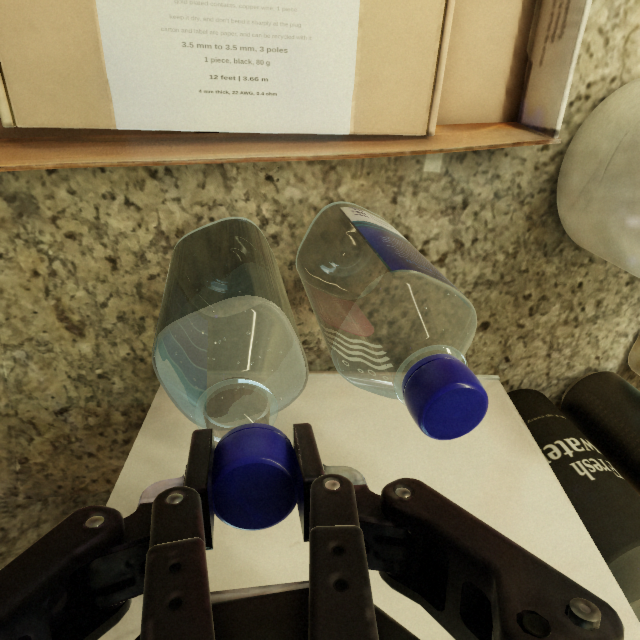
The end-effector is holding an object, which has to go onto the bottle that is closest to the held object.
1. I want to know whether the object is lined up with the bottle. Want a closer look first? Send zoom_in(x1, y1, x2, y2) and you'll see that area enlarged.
zoom_in(160, 360, 340, 540)
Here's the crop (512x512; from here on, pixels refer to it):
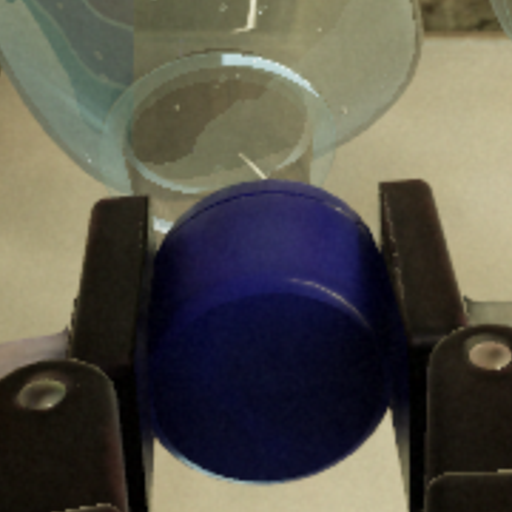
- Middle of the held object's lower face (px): [267, 273]
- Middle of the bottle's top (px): [225, 243]
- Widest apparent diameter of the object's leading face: 229 px
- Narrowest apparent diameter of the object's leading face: 191 px
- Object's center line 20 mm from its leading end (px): [269, 379]
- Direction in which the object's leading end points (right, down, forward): [-0.14, -0.33, 0.93]
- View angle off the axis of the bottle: 44 deg
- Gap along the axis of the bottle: 6.1 mm
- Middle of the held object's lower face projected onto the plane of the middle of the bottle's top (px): [264, 239]

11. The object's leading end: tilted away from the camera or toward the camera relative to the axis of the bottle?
Away

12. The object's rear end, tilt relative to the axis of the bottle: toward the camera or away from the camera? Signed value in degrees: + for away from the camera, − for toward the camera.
-10

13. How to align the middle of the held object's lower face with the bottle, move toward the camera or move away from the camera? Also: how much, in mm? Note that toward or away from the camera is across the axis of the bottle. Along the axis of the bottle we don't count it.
Toward, 0.2 mm

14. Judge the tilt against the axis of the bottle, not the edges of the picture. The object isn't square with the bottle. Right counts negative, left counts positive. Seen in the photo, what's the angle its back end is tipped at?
3°

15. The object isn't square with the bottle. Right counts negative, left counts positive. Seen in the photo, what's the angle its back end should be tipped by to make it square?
-3°
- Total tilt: 11 deg
